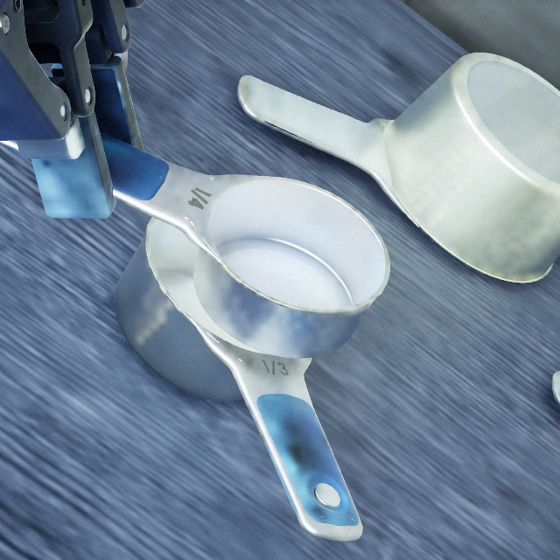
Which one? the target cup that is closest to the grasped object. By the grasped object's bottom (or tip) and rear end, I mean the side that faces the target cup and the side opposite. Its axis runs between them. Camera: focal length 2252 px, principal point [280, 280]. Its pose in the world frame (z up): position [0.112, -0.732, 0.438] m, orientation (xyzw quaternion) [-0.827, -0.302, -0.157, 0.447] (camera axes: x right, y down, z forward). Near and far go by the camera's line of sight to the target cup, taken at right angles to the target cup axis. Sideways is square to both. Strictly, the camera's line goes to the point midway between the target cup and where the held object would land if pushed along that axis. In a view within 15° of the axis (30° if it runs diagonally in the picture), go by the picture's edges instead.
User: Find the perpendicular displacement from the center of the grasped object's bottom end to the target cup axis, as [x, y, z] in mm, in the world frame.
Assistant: [-14.3, 6.4, 0.0]
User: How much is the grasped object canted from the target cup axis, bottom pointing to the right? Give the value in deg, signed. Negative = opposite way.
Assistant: +12
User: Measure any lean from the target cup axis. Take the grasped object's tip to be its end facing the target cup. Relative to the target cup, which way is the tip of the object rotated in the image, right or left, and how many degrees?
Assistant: Right, 12 degrees
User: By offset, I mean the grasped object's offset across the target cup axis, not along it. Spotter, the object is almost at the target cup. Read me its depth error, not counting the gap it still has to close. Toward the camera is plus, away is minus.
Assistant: +6.7 mm
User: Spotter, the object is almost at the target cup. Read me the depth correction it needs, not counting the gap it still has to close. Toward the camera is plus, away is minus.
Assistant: -6.7 mm
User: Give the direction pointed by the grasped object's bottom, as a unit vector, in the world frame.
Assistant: [0.21, 0.13, -0.97]
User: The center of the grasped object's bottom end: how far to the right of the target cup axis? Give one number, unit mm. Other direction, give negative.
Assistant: +14.1
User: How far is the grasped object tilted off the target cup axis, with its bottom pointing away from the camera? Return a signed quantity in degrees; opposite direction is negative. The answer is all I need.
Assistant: +8
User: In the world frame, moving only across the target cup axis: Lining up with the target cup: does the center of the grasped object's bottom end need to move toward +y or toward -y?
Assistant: +y
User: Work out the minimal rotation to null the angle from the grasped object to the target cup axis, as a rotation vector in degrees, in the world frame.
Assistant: [-8, 12, 0]
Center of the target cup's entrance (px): [234, 277]
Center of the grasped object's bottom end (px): [274, 298]
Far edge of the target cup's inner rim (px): [268, 237]
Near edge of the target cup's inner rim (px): [197, 321]
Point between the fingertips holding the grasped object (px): [97, 185]
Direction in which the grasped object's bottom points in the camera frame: [-0.30, 0.70, 0.64]
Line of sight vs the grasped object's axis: 49°
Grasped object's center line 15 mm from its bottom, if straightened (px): [299, 267]
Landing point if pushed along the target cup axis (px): [261, 314]
